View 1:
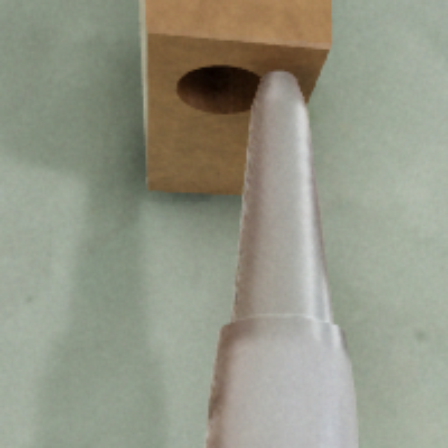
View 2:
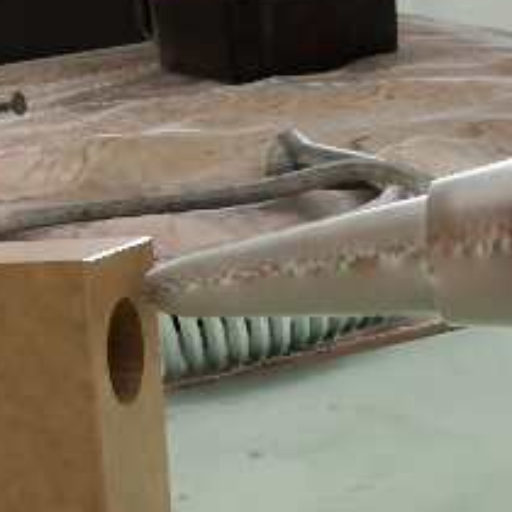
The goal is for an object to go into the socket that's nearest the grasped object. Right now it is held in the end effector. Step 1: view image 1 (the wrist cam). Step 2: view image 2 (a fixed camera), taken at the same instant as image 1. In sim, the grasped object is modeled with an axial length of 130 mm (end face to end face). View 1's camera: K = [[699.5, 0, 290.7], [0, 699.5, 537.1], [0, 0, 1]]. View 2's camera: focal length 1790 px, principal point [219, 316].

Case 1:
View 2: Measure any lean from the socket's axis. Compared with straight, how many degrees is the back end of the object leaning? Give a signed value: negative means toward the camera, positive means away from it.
-3.4°
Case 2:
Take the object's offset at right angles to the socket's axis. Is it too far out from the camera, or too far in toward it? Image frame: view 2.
Too far out from the camera, 6.1 mm.
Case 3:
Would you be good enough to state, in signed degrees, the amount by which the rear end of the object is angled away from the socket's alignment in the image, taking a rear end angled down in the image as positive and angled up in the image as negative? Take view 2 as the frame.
-5.4°
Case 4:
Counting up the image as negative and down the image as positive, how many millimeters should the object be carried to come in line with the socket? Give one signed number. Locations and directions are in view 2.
+7.1 mm
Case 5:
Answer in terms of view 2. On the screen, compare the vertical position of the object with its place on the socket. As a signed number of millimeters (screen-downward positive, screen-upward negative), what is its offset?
-7.1 mm
